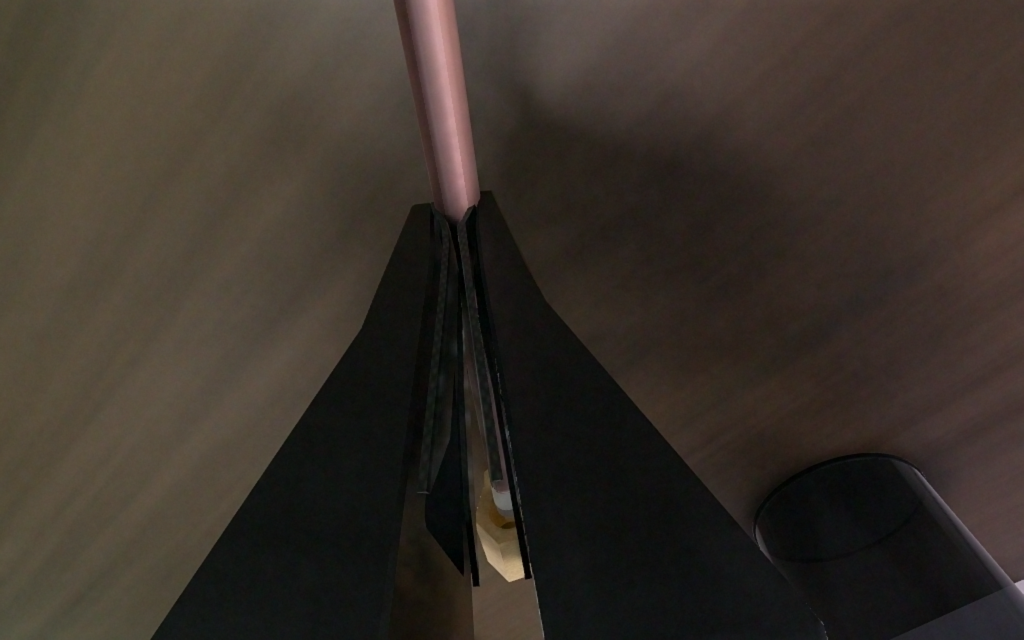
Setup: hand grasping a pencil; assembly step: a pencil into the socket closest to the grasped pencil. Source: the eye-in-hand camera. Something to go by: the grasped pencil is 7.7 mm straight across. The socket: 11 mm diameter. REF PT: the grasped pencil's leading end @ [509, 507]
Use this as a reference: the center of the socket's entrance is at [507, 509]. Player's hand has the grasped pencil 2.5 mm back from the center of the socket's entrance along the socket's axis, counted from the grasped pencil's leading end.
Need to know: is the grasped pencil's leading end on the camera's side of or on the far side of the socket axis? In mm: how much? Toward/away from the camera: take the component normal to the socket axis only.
0 mm

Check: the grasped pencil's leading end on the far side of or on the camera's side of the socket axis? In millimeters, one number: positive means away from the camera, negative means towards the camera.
0

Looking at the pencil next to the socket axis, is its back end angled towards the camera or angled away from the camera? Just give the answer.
away
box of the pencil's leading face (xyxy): [497, 496, 520, 518]
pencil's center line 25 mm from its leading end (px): [501, 461]
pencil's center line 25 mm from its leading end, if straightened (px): [502, 475]
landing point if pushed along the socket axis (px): [509, 510]
